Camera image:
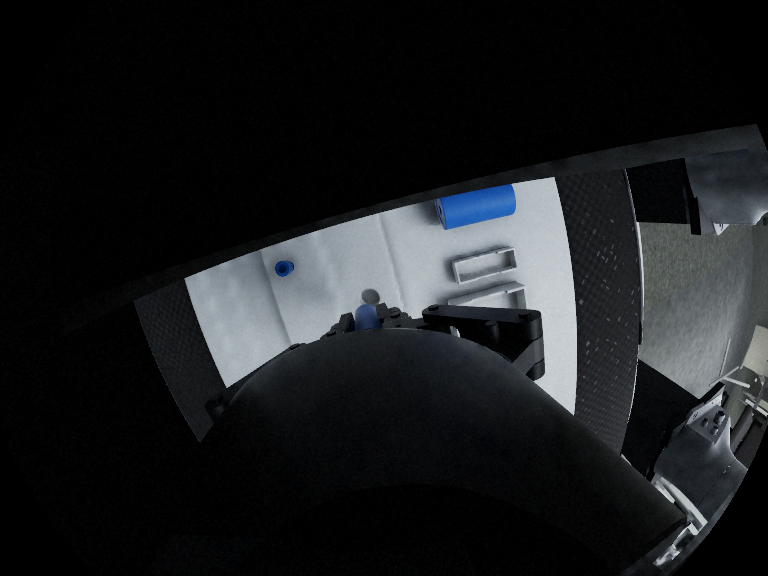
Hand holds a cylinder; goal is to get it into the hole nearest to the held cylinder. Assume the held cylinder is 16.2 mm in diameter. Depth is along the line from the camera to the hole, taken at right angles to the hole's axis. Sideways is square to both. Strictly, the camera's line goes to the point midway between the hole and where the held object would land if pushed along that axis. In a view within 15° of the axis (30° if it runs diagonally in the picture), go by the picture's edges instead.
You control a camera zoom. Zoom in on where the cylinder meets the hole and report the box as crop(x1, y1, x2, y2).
crop(330, 250, 430, 350)
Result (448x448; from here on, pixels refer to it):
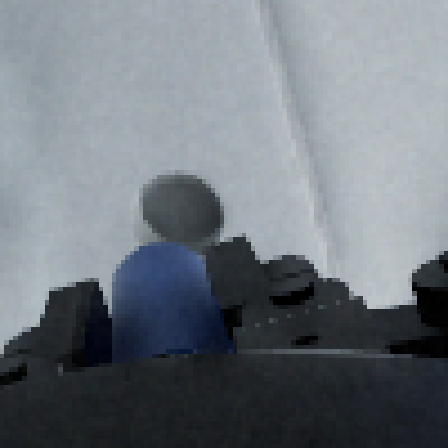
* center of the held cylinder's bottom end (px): (162,291)
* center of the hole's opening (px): (176,218)
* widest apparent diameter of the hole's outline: 93 px
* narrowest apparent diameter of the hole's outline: 88 px
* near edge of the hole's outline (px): (193,176)
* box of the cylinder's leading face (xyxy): [110, 241, 213, 339]
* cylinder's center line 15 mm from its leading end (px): (166,322)
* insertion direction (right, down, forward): [0.05, -0.20, 0.98]
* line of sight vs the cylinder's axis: 18°
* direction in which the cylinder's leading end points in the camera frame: [-0.11, -0.21, 0.97]
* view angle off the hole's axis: 15°
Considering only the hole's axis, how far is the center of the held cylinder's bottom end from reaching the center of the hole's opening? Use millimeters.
Unclear when looking along the axis: roughly 27 to 51 mm. A look from the side would help.
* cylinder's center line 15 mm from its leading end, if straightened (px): (150,321)
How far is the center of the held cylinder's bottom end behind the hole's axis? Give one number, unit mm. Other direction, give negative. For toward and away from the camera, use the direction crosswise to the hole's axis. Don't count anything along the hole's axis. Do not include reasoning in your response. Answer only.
2.9
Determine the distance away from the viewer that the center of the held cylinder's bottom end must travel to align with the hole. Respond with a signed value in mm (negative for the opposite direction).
-2.9
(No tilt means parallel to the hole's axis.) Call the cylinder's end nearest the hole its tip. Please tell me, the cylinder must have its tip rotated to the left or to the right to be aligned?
To the right.
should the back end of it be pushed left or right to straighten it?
left
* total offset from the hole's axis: 3.9 mm
